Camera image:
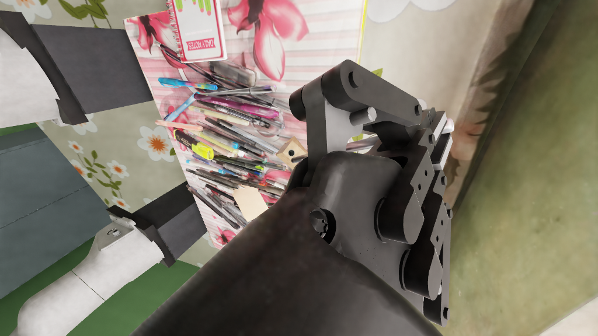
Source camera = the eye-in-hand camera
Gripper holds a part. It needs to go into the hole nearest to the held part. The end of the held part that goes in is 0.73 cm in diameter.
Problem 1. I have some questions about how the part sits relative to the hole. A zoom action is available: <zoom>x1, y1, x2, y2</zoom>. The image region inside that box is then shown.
<zoom>250, 110, 350, 210</zoom>
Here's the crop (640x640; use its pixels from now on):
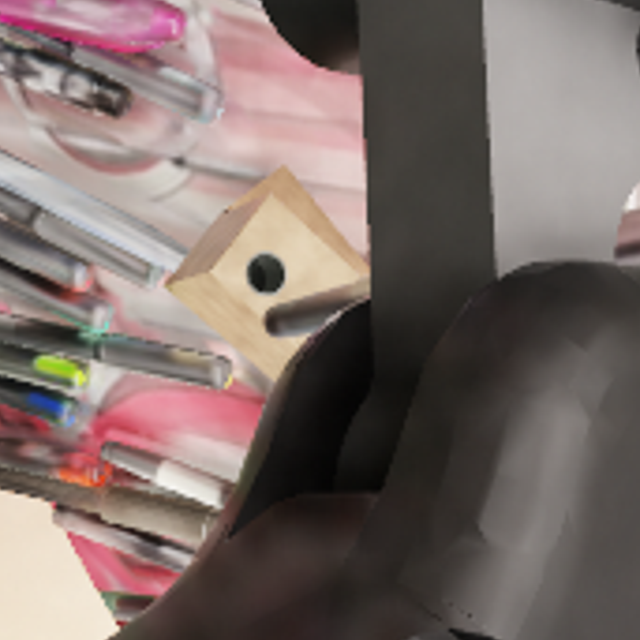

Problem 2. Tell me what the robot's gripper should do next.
Swing the part's back end 21° toward the camera, pivoting on its leading end. Move the part 9.7 mm up in the image and 5.4 mm away from the camera. Then push it straight in.

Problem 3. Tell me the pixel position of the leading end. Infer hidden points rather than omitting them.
(272, 323)

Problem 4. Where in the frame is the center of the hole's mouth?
(266, 273)

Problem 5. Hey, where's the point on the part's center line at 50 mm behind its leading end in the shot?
(476, 277)

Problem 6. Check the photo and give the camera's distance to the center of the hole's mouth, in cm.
24.8 cm

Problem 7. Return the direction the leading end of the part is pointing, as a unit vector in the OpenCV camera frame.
[-0.68, 0.12, 0.72]

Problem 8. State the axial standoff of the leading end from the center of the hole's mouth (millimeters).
11.1 mm

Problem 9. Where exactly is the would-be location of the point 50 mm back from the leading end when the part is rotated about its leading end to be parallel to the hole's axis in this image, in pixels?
(392, 303)

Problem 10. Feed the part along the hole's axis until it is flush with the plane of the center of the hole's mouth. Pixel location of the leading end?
(252, 326)
